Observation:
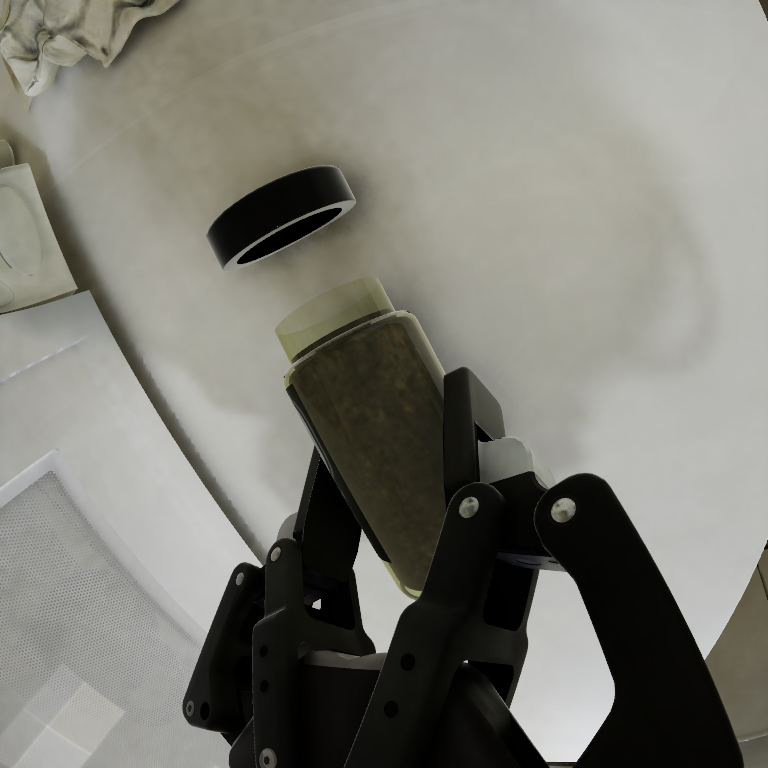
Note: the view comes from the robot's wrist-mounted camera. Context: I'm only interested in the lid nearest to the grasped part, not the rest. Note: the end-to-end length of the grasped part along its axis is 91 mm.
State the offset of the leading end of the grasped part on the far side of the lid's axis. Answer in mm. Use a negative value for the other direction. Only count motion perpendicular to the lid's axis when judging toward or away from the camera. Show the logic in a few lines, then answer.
Leading end at x=327, y=306, lid at x=289, y=236
Gap along the axis ≈ 24.4 mm
Pushed straight in, it lands at x=290, y=235
Its miss has a component of 0.5 px closer to the camera
Scale that way ≈ 0.48 px/mm
Offset = 0.5 / 0.48 = 1.0 mm
Final answer: -1.0
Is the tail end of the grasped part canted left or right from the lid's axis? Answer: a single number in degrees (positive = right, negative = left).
0
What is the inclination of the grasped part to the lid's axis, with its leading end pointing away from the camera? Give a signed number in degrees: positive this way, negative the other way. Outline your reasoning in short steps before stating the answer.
If it were straight, the grasped part would be seen about 93° from end-on
It's seen about 78° from end-on
Its tail end leans 93 - 78 = 15° closer to the camera, so its leading end points farther from the camera
Final answer: +15
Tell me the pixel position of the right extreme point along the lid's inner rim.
x=342, y=209
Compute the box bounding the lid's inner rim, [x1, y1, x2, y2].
[236, 207, 341, 264]
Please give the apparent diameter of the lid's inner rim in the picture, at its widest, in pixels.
118
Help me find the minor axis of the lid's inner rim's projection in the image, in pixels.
17
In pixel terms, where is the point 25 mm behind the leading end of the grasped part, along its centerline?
x=365, y=381
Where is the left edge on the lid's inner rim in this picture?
x=237, y=264
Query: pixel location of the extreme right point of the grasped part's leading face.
x=378, y=281
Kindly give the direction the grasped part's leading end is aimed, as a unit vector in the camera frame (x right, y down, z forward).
[-0.46, -0.89, -0.03]
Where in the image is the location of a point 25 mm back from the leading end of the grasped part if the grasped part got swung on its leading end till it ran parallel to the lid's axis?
x=364, y=378
